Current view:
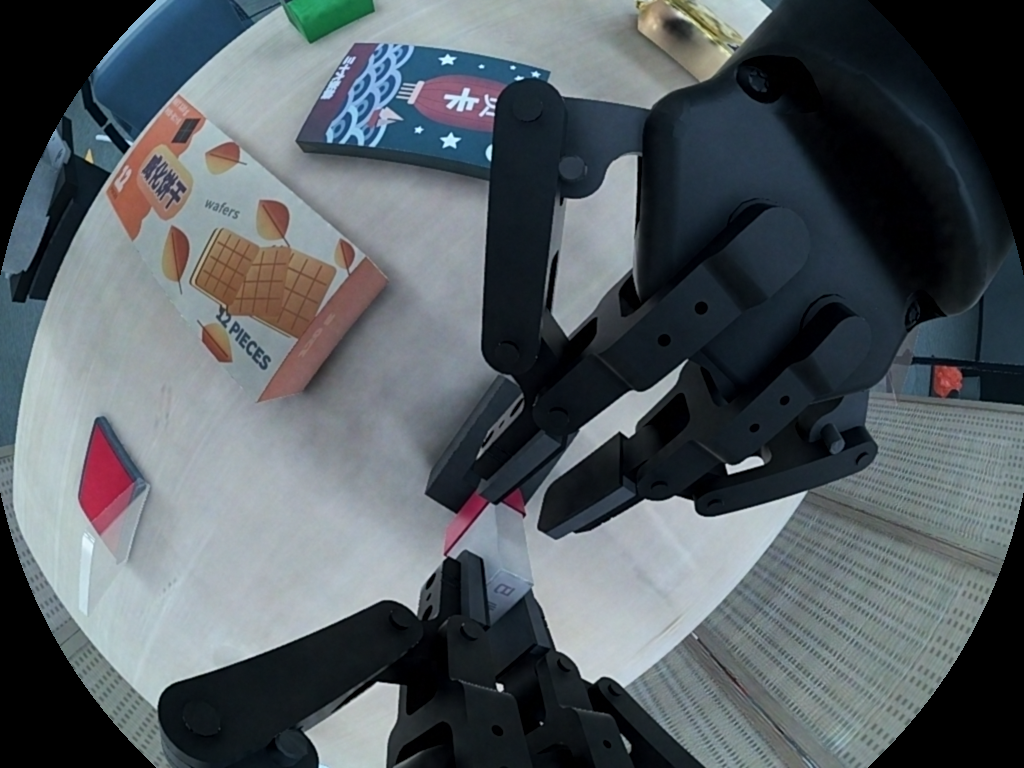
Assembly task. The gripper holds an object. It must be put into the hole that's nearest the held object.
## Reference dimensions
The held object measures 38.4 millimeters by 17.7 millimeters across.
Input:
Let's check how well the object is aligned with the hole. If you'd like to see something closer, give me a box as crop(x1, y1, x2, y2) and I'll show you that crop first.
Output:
crop(300, 380, 580, 660)
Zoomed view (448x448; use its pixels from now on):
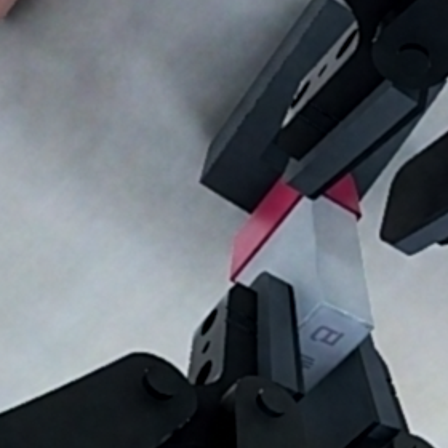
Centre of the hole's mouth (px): (326, 122)
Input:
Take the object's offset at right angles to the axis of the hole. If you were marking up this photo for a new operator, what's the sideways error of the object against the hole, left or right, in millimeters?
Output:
Left, 16 mm
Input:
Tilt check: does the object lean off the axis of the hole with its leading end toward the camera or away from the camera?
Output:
Toward
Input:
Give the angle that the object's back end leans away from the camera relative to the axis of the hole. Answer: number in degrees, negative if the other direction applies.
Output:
6
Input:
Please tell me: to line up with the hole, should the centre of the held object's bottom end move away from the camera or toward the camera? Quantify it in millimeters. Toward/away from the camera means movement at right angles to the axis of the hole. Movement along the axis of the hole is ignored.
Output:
23 mm toward
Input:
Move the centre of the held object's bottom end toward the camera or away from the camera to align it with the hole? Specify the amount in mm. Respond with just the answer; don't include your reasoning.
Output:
23 mm toward
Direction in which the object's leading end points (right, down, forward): [-0.10, -0.18, 0.98]
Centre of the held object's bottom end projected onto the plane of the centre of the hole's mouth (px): (291, 202)
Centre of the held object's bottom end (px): (291, 208)
